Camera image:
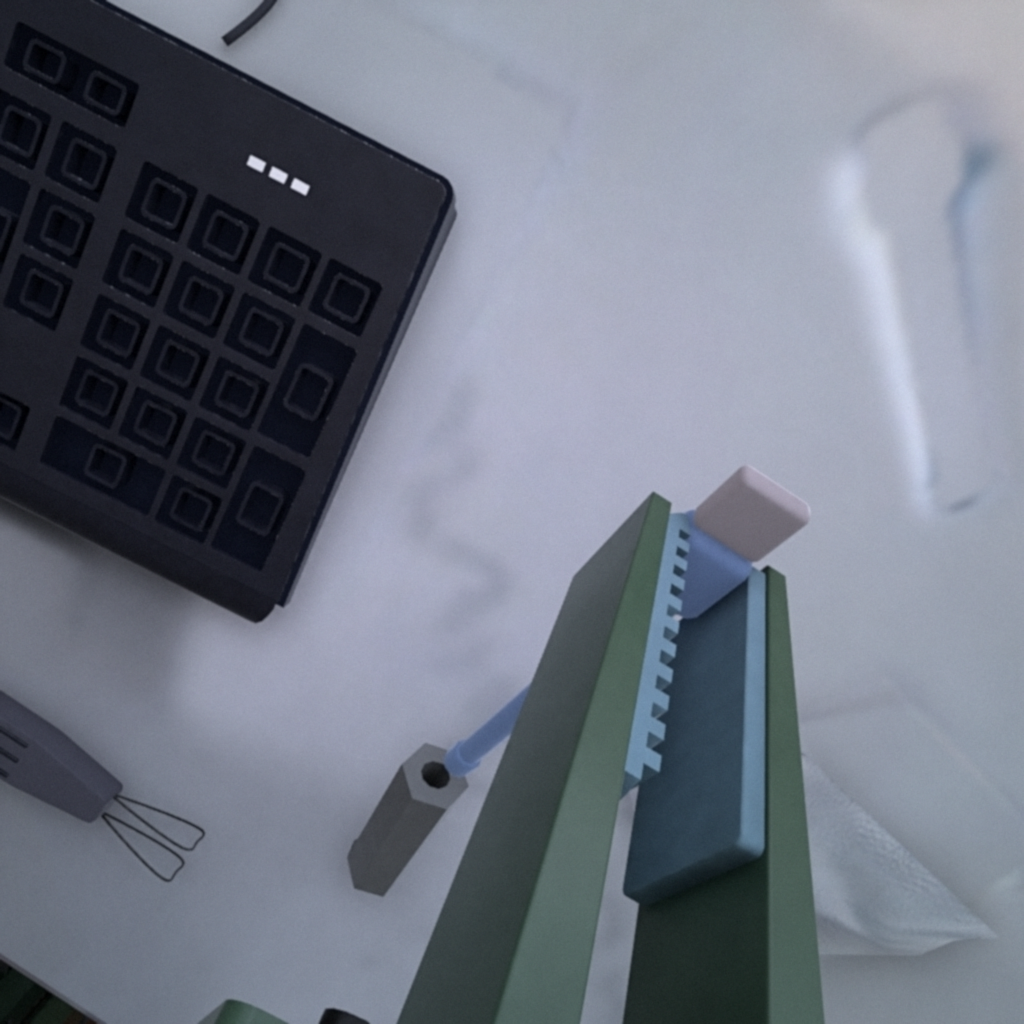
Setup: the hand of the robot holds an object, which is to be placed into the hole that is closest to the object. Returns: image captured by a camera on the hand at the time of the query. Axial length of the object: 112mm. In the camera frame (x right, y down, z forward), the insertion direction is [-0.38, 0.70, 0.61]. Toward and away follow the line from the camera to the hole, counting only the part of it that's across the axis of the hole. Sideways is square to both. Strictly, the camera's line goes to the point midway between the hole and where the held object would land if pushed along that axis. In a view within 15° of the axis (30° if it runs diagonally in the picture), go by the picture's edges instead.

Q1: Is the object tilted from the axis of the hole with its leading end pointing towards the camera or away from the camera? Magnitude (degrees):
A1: away, 6°
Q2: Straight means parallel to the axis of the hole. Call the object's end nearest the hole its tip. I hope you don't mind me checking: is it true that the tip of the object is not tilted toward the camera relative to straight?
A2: Yes
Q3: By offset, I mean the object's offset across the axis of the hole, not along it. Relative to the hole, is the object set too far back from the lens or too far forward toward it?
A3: Too far forward toward the lens, 4.6 mm.
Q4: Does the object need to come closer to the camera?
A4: No.
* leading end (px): [456, 763]
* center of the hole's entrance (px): [435, 774]
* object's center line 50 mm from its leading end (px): [553, 681]
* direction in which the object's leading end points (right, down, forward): [-0.44, 0.57, 0.69]
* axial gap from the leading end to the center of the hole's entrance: 16.7 mm
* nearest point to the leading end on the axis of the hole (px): [456, 743]
